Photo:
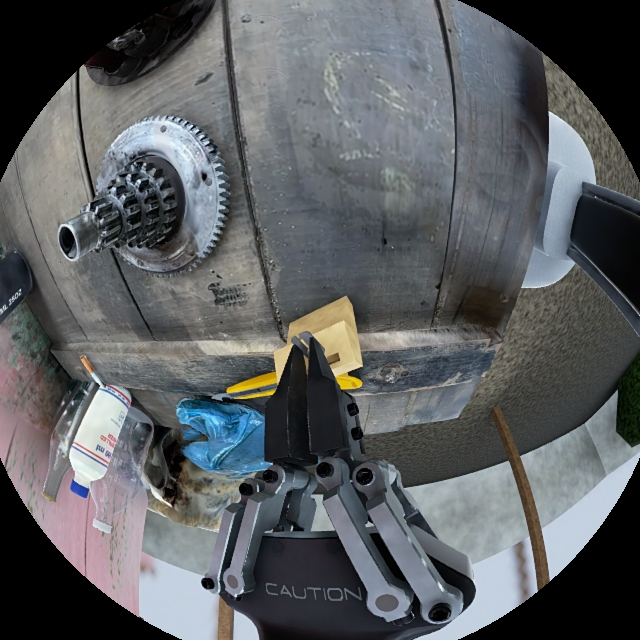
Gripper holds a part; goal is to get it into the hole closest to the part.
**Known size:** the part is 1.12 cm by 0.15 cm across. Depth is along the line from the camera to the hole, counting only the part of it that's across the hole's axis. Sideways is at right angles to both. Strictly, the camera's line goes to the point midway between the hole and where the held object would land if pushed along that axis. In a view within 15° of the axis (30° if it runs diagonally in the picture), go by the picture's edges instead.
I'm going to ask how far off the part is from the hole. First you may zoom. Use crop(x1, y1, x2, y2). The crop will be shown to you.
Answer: crop(260, 300, 360, 400)
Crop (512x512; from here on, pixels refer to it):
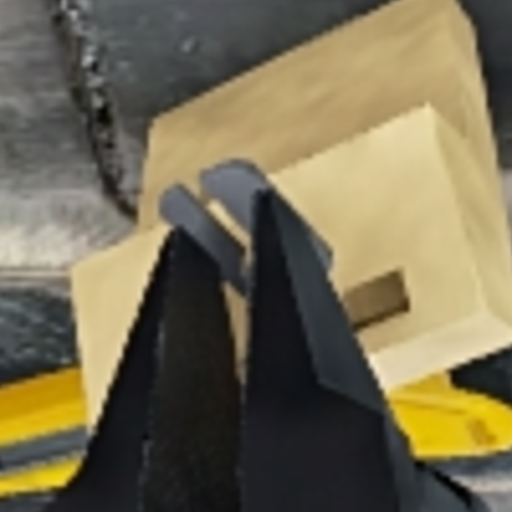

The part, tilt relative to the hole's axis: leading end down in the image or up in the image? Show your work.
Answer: Leading end at (296, 284)
10 mm back along its center line: (245, 232)
If it were straight, that would be at (247, 257)
The difference has a component of 21.5 px up in the image
At about 9.95 px/mm, that's 21.5 / 9.95 = 2.2 mm
Its back end leans asin(2.2 / 10) = 13° that way, so its leading end points down in the image
Answer: down

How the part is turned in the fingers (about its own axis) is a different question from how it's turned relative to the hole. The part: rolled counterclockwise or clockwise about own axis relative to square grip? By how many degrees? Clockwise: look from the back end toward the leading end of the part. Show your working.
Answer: Across its leading end, its midline runs from (253, 302) to (340, 266)
Square in the fingers, that would run from (253, 302) to (340, 265)
So it's rolled about 1° clockwise
Answer: clockwise, 1 deg

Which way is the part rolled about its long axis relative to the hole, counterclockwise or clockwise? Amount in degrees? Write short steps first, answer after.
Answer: Across its leading end, its midline runs from (253, 302) to (340, 266)
Matched to the hole, that would run from (253, 301) to (340, 266)
So it's rolled about 1° counterclockwise
Answer: counterclockwise, 1 deg

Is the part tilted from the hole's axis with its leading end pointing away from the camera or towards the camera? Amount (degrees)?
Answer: towards, 13 deg

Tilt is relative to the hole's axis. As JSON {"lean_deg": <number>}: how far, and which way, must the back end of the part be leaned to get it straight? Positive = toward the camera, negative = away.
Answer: {"lean_deg": 13}

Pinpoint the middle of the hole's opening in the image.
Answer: (347, 312)

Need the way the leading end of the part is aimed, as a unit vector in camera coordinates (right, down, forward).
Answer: [0.51, 0.62, 0.59]

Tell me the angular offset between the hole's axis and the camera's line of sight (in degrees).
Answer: 31 deg

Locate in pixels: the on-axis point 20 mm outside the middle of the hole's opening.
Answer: (257, 263)

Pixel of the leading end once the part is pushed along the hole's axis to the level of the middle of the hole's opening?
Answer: (344, 310)

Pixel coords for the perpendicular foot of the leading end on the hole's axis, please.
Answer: (299, 286)
